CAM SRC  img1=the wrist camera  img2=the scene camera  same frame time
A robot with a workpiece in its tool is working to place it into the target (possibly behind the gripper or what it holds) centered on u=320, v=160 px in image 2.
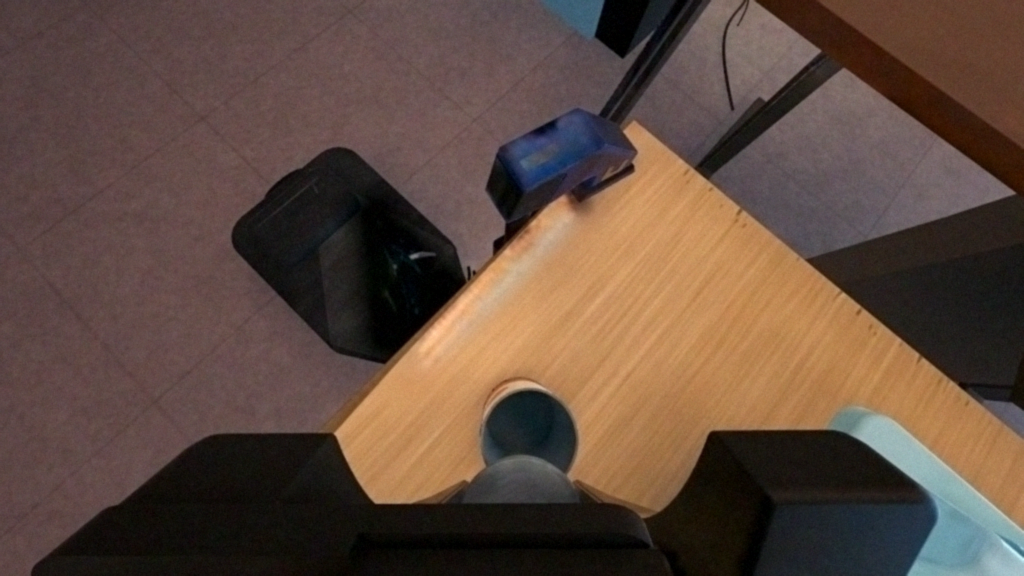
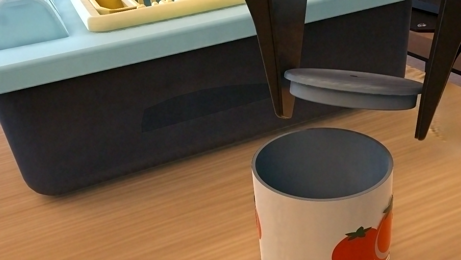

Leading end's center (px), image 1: (520, 503)
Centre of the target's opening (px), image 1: (529, 439)
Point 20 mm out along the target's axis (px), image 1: (535, 452)
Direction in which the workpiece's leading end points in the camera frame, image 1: [0.01, -0.11, 0.99]
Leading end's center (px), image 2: (351, 98)
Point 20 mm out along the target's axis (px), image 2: (318, 103)
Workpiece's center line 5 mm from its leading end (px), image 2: (353, 83)
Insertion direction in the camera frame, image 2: [0.11, 0.88, 0.46]
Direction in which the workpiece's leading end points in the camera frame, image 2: [-0.08, 0.97, 0.23]
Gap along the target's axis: 13 mm
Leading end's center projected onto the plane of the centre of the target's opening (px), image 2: (350, 131)
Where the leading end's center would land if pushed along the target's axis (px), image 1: (518, 490)
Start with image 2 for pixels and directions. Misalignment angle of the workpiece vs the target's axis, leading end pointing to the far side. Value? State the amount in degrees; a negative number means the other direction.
-16
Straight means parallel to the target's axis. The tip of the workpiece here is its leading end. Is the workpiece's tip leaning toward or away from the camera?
It's leaning toward the camera.
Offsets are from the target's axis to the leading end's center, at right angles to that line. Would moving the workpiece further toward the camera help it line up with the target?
Yes
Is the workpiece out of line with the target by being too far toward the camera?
No
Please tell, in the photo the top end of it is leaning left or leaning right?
right
